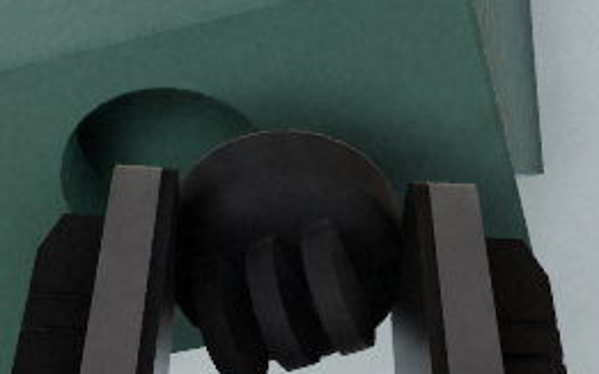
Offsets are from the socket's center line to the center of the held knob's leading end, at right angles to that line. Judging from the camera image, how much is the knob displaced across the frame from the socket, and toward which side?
14.3 mm toward the right

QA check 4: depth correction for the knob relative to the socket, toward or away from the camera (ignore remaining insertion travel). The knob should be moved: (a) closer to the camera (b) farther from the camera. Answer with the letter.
b

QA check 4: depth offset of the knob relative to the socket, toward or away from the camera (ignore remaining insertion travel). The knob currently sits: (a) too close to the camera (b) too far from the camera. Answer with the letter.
a

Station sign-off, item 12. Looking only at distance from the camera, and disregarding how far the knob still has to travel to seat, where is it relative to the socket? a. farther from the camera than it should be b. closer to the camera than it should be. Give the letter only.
b
